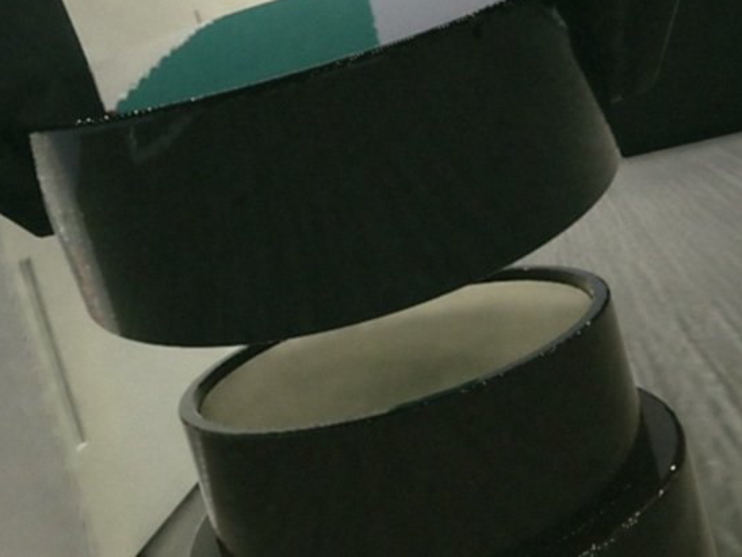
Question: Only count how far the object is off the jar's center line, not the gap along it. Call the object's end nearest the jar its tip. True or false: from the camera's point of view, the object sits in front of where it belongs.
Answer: True
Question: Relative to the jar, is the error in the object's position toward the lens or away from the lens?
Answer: Toward the lens
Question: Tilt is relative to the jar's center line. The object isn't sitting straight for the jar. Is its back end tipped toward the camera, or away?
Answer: Toward
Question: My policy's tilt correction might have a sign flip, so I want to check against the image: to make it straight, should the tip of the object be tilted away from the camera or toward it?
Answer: The tip should be tilted toward the camera.
